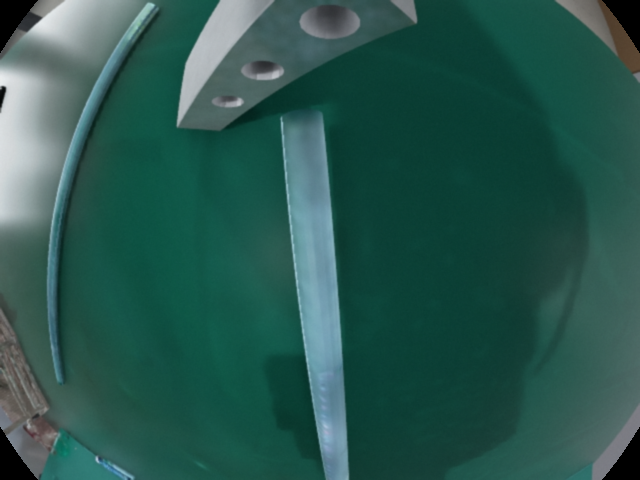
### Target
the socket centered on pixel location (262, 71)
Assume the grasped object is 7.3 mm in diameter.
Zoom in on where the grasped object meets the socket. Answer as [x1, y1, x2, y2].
[150, 0, 460, 310]
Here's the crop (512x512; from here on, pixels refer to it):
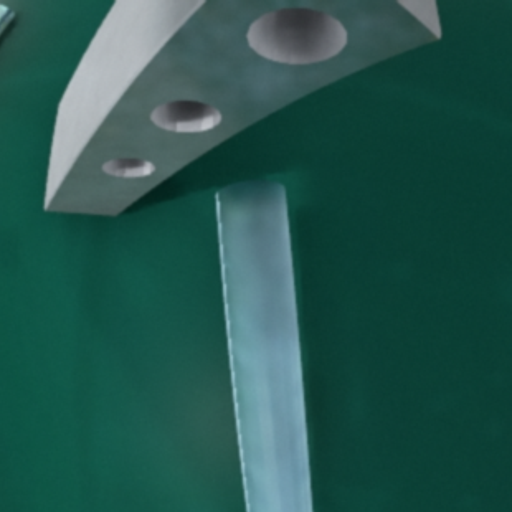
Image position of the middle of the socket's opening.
(185, 117)
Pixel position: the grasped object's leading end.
(250, 192)
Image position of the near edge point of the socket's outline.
(184, 100)
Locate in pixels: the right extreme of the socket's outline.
(221, 118)
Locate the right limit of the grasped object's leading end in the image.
(284, 190)
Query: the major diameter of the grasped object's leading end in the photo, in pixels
68 px
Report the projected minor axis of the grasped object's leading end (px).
22 px
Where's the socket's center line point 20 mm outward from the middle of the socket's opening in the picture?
(176, 287)
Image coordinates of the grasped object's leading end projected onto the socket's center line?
(180, 192)
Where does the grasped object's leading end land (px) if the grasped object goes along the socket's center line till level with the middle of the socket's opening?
(253, 116)
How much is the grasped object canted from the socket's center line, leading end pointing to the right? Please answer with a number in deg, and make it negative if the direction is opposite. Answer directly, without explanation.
-6
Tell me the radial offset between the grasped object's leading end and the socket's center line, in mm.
7.6 mm
